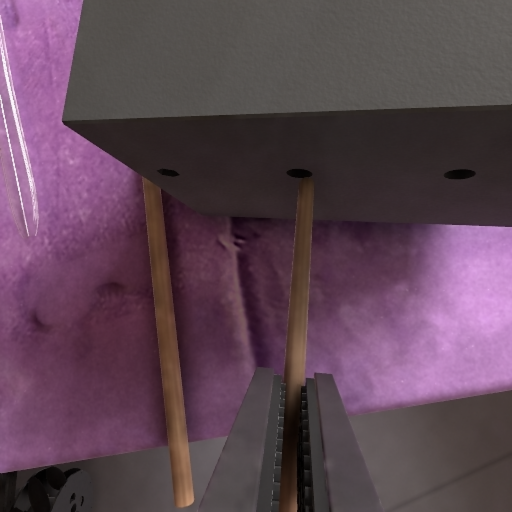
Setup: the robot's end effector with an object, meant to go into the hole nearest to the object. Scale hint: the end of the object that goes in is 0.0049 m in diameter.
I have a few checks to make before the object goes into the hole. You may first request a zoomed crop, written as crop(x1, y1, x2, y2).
crop(260, 140, 400, 280)
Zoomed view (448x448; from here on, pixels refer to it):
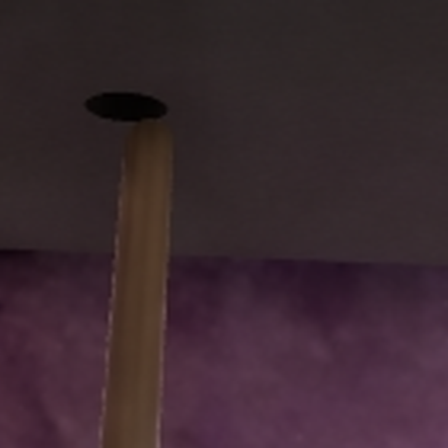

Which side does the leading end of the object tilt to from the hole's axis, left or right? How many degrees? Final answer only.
1.2° left

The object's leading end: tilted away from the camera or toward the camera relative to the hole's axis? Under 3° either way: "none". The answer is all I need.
none

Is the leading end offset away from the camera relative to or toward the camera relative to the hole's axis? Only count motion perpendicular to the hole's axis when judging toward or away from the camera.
Toward
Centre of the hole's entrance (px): x=126, y=107
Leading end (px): x=150, y=122
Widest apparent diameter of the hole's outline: 85 px
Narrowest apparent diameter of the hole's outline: 30 px
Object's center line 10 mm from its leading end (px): x=142, y=237
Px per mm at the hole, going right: 11.6
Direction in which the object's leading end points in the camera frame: [0.08, -0.99, 0.13]
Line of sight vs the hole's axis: 70.0°
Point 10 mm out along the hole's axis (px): x=115, y=219
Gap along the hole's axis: 1.9 mm
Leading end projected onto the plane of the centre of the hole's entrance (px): x=152, y=101
